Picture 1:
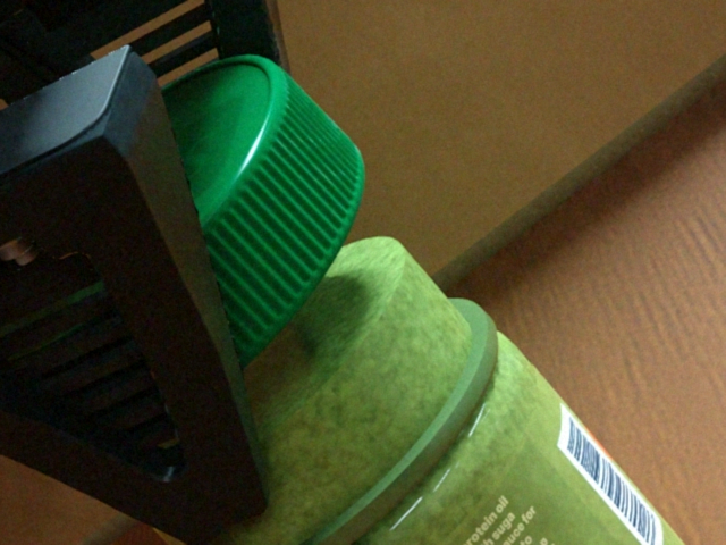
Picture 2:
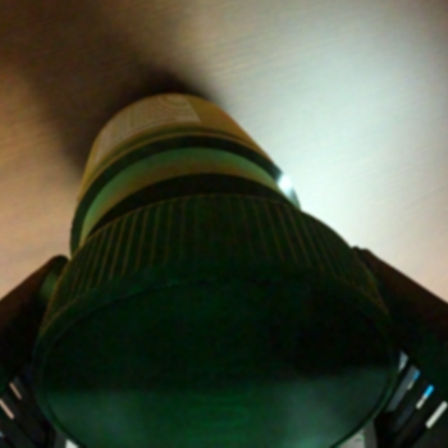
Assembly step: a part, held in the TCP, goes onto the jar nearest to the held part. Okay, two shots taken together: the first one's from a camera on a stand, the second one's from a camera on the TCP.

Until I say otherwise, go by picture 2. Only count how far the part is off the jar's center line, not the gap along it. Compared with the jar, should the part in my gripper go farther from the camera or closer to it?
It should go closer to the camera.

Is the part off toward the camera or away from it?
away

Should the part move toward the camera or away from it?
toward

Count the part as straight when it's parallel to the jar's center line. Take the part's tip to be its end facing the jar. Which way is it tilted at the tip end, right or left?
right

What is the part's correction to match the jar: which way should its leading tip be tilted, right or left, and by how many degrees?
Left, 8 degrees

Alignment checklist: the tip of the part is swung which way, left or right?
right
